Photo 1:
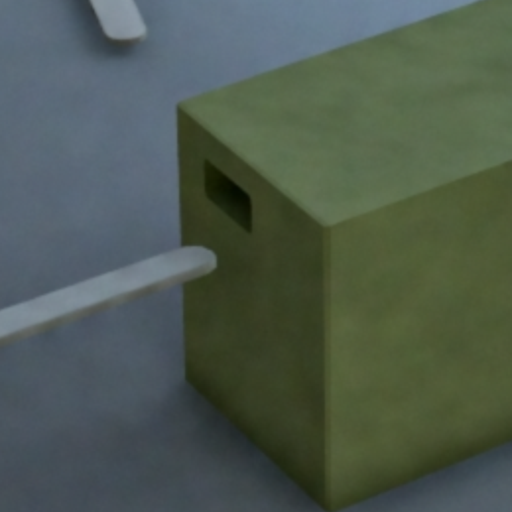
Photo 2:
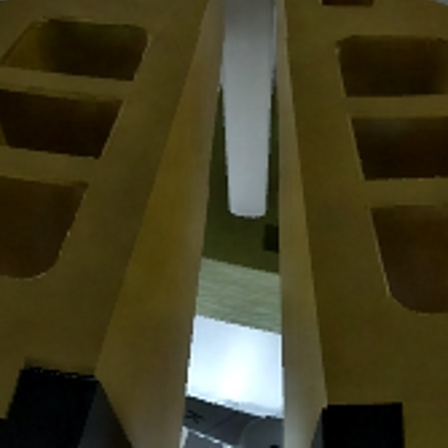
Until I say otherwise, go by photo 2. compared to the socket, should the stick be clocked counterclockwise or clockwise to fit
clockwise
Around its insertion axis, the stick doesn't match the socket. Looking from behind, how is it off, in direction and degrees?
Counter-clockwise by 9°
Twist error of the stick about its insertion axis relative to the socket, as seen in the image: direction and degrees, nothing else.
counterclockwise 9°
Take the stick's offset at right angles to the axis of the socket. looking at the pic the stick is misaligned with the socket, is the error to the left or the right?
to the left
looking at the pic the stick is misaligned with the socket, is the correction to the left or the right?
to the right
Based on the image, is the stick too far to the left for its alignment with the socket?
Yes
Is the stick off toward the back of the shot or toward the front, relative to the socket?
Toward the back
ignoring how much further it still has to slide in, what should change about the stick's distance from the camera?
make it closer
